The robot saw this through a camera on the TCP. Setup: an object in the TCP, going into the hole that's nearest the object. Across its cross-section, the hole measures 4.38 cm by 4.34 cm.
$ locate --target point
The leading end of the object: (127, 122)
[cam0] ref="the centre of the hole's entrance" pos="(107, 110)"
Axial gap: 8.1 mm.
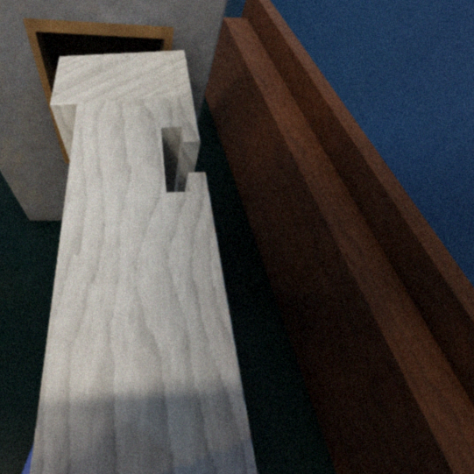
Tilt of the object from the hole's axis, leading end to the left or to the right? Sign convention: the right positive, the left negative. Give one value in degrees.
0
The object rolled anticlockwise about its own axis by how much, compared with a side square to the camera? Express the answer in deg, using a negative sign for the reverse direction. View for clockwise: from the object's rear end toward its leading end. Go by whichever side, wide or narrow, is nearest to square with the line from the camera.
5
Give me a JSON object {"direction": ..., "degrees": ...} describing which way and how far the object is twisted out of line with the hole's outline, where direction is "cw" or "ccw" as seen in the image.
{"direction": "ccw", "degrees": 4}
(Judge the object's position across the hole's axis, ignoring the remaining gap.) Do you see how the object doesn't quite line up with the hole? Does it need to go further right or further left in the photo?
It needs to go further left.
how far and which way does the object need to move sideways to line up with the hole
8.5 mm left
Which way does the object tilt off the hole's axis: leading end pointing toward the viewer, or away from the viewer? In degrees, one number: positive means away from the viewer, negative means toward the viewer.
-1
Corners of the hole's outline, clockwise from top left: (35, 31), (164, 39), (153, 160), (69, 158)
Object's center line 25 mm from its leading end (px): (127, 165)
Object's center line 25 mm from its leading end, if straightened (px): (128, 165)
